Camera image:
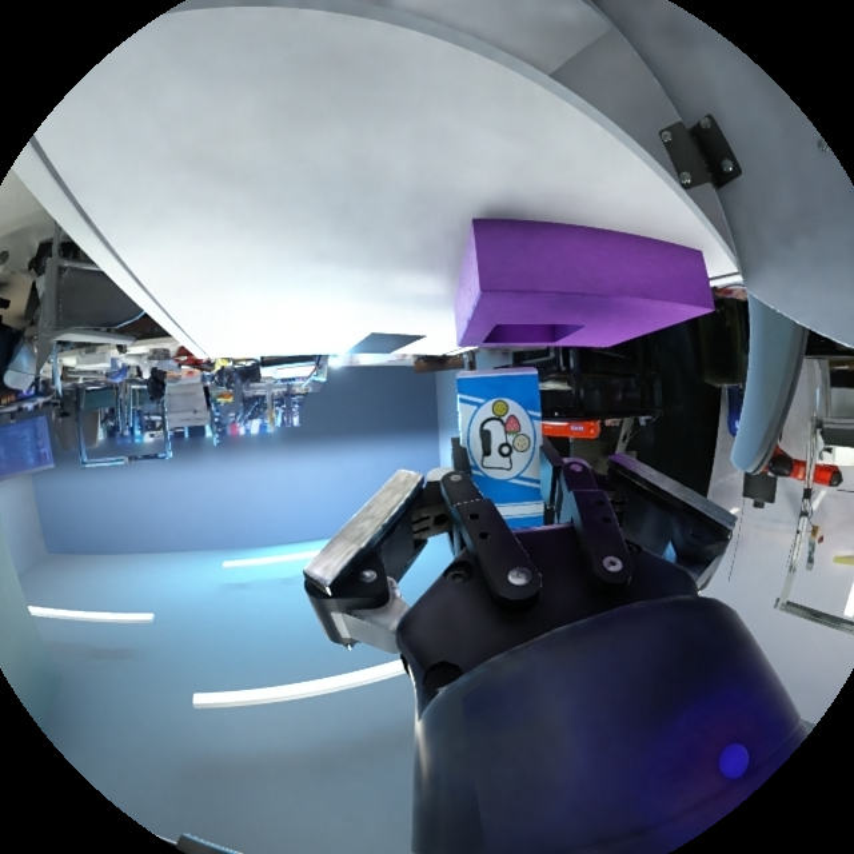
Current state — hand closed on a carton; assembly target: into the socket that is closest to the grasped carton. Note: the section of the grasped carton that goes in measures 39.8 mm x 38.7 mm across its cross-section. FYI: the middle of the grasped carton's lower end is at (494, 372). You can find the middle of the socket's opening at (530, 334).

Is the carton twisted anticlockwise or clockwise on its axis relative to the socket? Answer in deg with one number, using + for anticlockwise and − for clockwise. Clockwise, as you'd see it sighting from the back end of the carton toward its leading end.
6
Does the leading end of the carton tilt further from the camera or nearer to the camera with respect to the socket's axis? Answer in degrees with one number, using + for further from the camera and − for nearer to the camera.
-1
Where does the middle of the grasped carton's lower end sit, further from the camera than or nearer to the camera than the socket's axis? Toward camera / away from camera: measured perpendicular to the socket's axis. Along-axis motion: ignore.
further
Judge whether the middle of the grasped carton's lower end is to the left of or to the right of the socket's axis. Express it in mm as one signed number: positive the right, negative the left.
-20
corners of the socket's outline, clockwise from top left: (496, 323), (588, 325), (555, 342), (481, 343)
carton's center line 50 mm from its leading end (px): (500, 469)
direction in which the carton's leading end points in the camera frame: [-0.08, -1.00, -0.06]
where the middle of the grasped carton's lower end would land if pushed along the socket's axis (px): (491, 340)
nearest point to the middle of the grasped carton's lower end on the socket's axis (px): (533, 368)
